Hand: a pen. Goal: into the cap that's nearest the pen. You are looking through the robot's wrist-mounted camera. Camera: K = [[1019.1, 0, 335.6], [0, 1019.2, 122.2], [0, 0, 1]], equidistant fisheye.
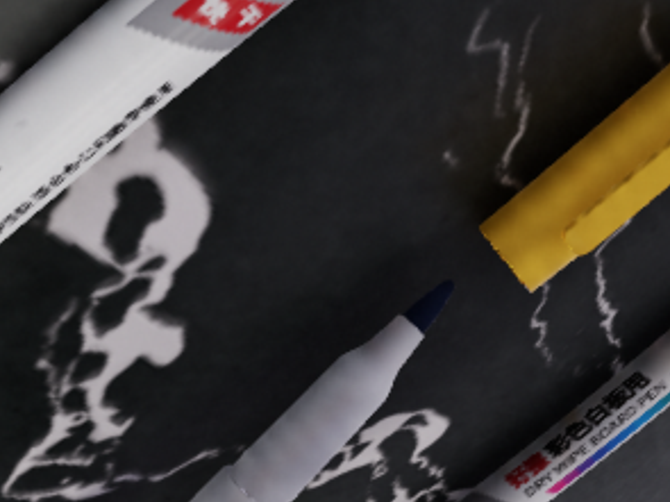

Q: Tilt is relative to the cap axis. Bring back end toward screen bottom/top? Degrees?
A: Toward screen top, 9°

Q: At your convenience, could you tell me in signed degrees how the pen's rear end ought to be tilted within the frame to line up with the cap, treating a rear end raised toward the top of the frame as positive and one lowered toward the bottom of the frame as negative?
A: +9°

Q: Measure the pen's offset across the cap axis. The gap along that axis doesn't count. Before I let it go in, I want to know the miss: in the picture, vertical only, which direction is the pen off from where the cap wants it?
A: Up

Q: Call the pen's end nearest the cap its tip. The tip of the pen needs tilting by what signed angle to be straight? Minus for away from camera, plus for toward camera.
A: +6°

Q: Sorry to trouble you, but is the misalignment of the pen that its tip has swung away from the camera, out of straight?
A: Yes
